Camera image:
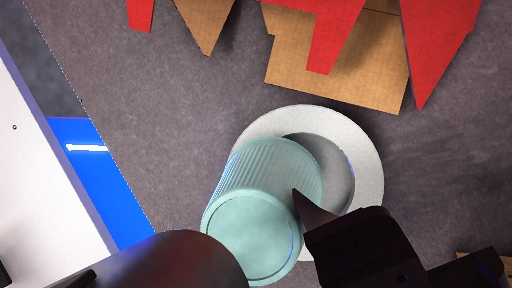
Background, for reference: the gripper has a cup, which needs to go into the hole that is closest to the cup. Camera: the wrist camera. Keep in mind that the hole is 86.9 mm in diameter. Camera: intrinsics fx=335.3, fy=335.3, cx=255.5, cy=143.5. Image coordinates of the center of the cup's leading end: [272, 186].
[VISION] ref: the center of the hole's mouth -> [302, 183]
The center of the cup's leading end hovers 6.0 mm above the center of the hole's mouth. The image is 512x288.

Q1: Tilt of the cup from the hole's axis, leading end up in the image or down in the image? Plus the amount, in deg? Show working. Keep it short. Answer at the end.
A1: Leading end at [272, 186]
50 mm back along its center line: [263, 205]
If it were straight, that would be at [266, 200]
The difference has a component of 5.1 px down in the image
At about 1.43 px/mm, that's 5.1 / 1.43 = 3.6 mm
Its rear end leans asin(3.6 / 50) = 4° that way, so its leading end points up in the image
So: 4° up
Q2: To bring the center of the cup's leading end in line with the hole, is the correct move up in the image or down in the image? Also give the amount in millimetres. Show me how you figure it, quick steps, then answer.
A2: Leading end at [272, 186], hole at [302, 183]
Gap along the axis ≈ 6.0 mm
Pushed straight in, it lands at [272, 185]
Its miss has a component of 2.3 px down in the image
Scale that way ≈ 1.17 px/mm
Offset = 2.3 / 1.17 = 2.0 mm
So: 2.0 mm up
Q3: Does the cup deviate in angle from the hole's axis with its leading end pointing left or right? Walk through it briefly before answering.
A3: Leading end at [272, 186]
50 mm back along its center line: [263, 205]
If it were straight, that would be at [266, 200]
The difference has a component of 2.7 px left
At about 1.45 px/mm, that's 2.7 / 1.45 = 1.9 mm
Its rear end leans asin(1.9 / 50) = 2° that way, so its leading end points right
So: Right
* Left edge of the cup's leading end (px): [222, 185]
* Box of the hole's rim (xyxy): [251, 132, 355, 234]
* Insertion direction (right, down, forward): [0.13, -0.06, 0.99]
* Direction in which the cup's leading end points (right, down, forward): [0.16, -0.13, 0.98]
